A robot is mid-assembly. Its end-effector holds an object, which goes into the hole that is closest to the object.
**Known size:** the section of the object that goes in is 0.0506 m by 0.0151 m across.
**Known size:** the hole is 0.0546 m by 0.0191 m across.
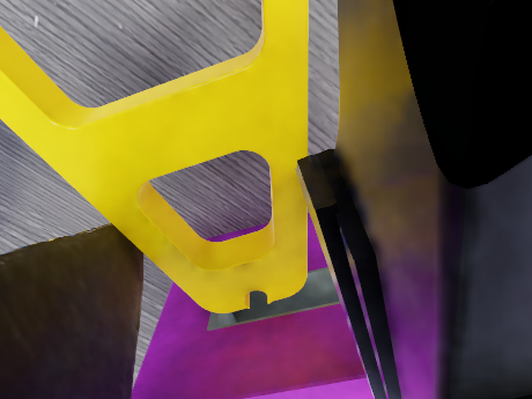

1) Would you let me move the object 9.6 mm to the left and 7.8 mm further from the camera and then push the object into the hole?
Not yet. That move goes the wrong way. Tilt the object's back end 4° further from the camera, pivoting on its leading end. Turn it 3° clockwise, as seen from its back end. Shift the object 9.6 mm to the right and 7.8 mm further from the camera. Then guide it straight in.
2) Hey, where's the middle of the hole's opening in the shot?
(289, 293)
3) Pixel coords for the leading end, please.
(258, 290)
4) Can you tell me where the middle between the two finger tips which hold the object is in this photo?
(210, 186)
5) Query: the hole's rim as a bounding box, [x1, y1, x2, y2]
[215, 261, 369, 327]
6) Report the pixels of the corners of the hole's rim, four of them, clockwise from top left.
(222, 292), (360, 261), (369, 295), (215, 327)
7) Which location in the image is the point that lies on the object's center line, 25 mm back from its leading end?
(232, 232)
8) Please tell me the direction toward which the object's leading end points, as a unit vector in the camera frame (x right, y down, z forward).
[0.32, 0.79, 0.53]
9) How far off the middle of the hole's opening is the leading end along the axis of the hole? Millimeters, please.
11.9 mm
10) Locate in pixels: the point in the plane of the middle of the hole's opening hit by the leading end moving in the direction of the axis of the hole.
(269, 316)
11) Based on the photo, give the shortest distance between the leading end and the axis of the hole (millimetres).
12.3 mm
